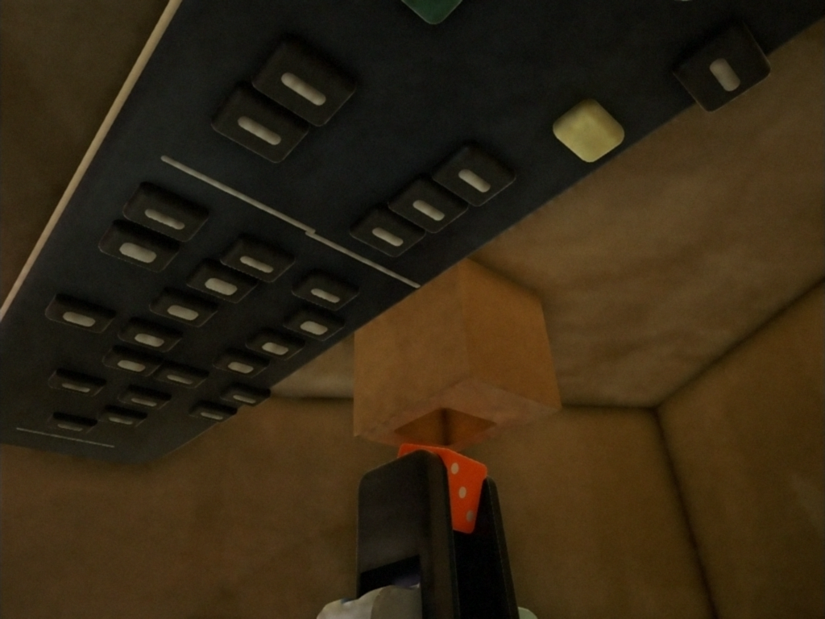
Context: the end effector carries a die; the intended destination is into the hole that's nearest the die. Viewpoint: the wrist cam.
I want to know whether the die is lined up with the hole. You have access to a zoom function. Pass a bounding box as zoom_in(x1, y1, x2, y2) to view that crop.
zoom_in(370, 370, 540, 540)
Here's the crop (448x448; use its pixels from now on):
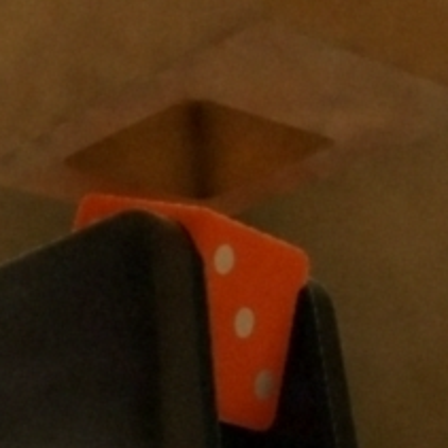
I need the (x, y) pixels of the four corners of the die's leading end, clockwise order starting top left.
(77, 188), (206, 204), (318, 252), (188, 234)
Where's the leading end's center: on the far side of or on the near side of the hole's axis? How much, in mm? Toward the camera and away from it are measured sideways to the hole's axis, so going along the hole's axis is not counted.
5 mm to the far side
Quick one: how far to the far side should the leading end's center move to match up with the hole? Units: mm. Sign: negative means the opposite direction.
-5
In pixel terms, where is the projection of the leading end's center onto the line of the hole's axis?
(201, 199)
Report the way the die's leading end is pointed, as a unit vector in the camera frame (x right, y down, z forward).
[0.25, -0.90, 0.35]
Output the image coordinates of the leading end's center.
(197, 220)
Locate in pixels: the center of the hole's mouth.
(197, 152)
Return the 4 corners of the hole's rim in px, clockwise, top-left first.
(52, 163), (191, 95), (344, 142), (202, 202)
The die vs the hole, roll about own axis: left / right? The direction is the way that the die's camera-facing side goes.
right
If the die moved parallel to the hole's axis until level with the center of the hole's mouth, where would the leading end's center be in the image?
(193, 174)
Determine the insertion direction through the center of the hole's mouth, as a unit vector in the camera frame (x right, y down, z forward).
[-0.05, -0.84, 0.54]
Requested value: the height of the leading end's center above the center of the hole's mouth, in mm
4
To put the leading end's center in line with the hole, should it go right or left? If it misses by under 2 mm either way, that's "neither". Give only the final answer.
neither
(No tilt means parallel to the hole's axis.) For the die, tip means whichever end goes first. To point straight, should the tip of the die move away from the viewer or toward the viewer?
away
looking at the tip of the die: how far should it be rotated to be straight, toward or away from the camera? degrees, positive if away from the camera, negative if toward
+11°
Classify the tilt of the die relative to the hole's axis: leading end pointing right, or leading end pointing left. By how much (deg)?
18° right
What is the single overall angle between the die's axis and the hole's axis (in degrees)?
21
